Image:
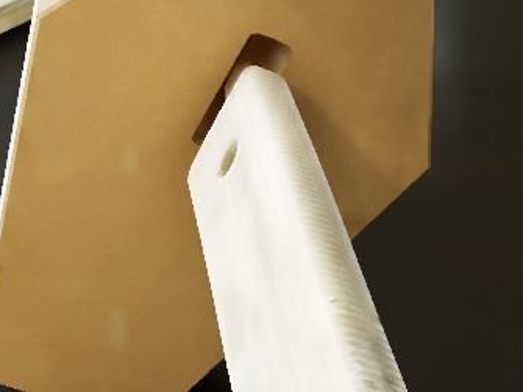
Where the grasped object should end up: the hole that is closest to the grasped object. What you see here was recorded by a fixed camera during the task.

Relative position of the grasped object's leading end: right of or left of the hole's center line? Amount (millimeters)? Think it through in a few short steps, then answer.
Leading end at (233, 124), hole at (241, 95)
Gap along the axis ≈ 8.1 mm
Pushed straight in, it lands at (230, 99)
Its miss has a component of 11.3 px left
Scale that way ≈ 5.65 px/mm
Offset = 11.3 / 5.65 = 2.0 mm
=> 2.0 mm left
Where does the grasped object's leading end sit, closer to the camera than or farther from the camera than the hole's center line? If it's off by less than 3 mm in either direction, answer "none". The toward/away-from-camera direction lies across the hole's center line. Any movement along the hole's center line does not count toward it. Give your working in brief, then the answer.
Leading end at (233, 124), hole at (241, 95)
Gap along the axis ≈ 8.1 mm
Pushed straight in, it lands at (230, 99)
Its miss has a component of 1.4 px farther from the camera
Scale that way ≈ 4.73 px/mm
Offset = 1.4 / 4.73 = 0.3 mm
=> none
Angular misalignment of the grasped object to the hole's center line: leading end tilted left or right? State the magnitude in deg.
3° left
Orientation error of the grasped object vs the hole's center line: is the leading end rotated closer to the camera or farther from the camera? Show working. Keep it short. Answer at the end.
If it were straight, the grasped object would be seen about 35° from end-on
It's seen about 24° from end-on
Its tail end leans 35 - 24 = 11° closer to the camera, so its leading end points farther from the camera
=> Farther
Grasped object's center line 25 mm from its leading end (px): (250, 190)
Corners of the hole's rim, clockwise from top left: (252, 30), (296, 47), (230, 157), (188, 142)
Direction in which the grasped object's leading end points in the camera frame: [-0.03, -0.31, 0.95]
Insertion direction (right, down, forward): [-0.01, -0.49, 0.87]
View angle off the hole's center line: 33°
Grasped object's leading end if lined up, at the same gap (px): (245, 121)
